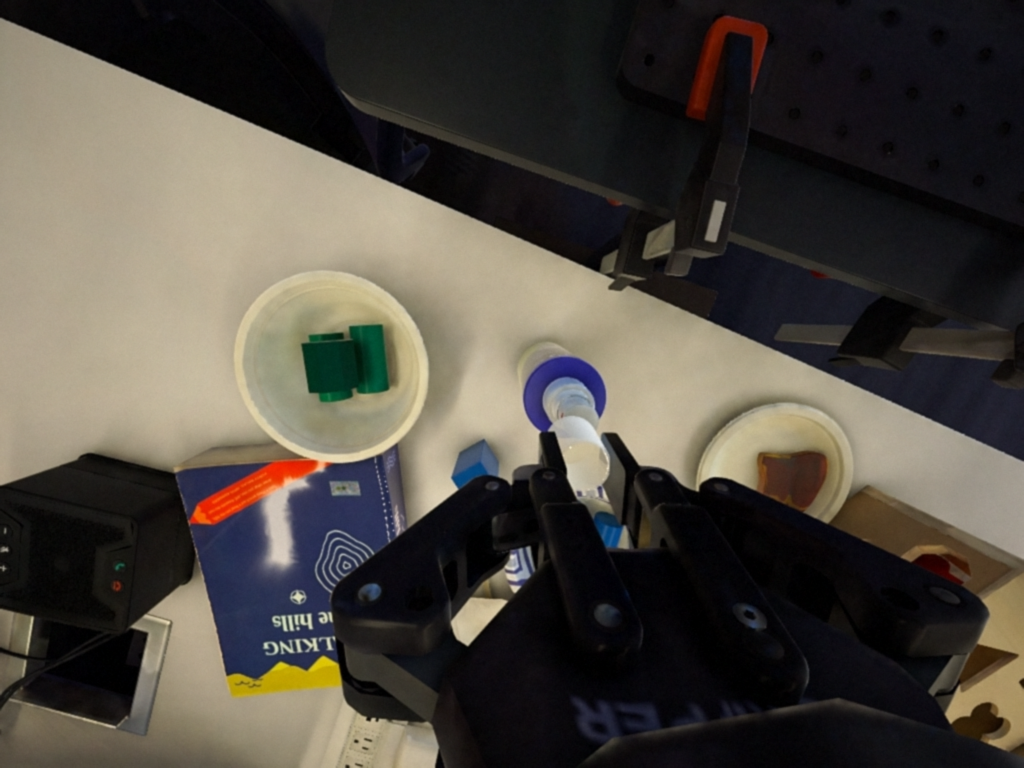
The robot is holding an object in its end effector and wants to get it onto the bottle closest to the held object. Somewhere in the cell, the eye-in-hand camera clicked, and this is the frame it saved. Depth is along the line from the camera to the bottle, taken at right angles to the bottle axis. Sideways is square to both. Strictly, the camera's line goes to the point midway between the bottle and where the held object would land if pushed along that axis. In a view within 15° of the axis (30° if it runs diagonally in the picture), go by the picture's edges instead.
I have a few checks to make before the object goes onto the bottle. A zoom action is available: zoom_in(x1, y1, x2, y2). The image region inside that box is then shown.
zoom_in(520, 380, 630, 490)
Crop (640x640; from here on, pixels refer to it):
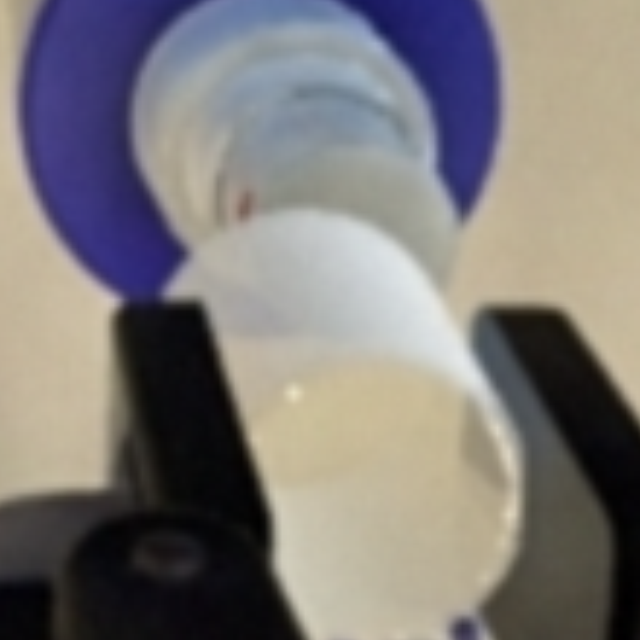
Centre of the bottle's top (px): (356,245)
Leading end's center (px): (297,355)
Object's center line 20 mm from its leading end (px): (343,444)
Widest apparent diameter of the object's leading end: 300 px
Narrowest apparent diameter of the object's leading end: 283 px
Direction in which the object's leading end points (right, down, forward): [-0.02, -0.18, 0.98]
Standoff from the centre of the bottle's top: 0.2 cm
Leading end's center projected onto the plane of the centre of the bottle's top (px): (293,347)
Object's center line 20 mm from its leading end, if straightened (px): (340,444)
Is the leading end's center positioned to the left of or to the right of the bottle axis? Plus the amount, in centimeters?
0.9 cm left
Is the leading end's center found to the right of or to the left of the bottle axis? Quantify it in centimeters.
0.9 cm left
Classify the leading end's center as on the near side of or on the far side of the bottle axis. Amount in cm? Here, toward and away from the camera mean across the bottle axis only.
0.5 cm to the far side
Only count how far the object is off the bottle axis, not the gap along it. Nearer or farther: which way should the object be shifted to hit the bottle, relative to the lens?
Nearer
